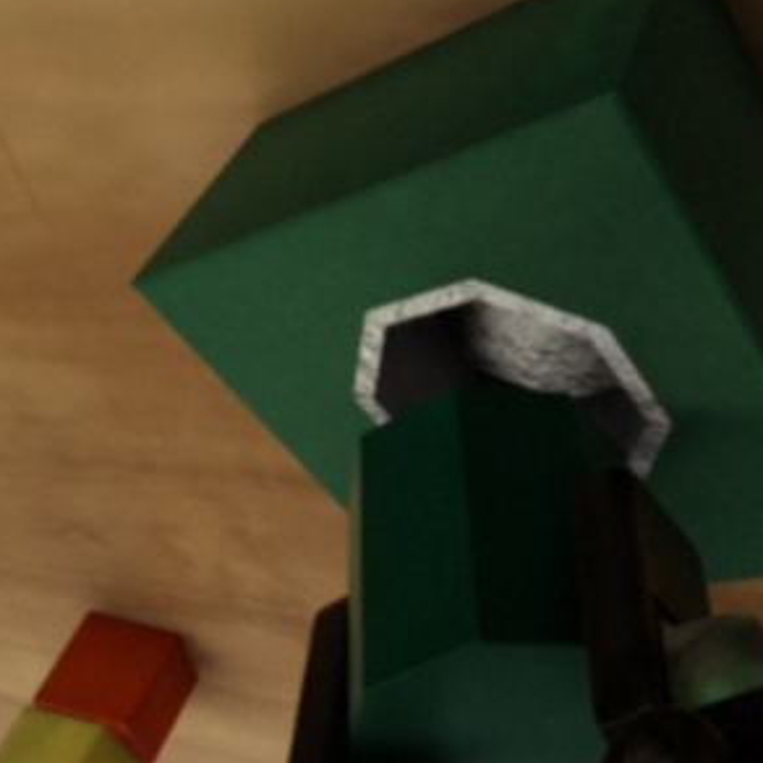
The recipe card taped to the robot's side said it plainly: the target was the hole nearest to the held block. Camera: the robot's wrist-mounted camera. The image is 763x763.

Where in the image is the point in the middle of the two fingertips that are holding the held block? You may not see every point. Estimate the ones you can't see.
(504, 570)
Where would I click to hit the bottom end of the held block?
(485, 476)
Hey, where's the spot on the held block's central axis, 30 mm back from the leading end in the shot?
(506, 667)
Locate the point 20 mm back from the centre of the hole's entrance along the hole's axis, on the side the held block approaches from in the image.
(462, 517)
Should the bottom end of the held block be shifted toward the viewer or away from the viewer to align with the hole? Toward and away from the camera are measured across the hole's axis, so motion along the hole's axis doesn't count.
toward
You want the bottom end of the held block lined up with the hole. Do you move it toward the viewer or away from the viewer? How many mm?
toward, 4.7 mm
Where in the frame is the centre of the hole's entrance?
(504, 409)
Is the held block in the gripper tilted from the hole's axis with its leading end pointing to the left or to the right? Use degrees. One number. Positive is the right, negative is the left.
-21
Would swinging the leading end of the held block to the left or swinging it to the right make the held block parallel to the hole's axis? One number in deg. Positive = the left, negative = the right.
-21
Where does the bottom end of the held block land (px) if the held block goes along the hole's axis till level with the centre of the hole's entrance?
(503, 430)
